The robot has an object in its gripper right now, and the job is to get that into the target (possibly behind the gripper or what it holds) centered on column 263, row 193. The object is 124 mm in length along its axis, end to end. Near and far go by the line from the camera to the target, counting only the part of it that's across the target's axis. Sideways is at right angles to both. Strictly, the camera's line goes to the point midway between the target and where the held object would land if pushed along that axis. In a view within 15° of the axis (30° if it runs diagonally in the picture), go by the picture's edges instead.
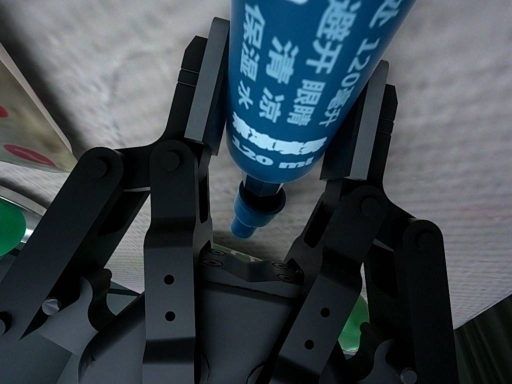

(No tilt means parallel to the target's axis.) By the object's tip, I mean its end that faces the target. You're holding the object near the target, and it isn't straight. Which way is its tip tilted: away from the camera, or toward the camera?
away

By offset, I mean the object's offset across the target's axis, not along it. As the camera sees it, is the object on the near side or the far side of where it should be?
the near side

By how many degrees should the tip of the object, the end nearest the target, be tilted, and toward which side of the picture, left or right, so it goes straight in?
7° to the left

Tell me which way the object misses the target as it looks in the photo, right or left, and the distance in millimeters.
Left, 4.2 millimeters

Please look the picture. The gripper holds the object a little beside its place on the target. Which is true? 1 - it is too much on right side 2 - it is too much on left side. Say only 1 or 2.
2

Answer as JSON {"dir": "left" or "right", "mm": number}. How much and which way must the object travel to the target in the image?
{"dir": "right", "mm": 4.2}
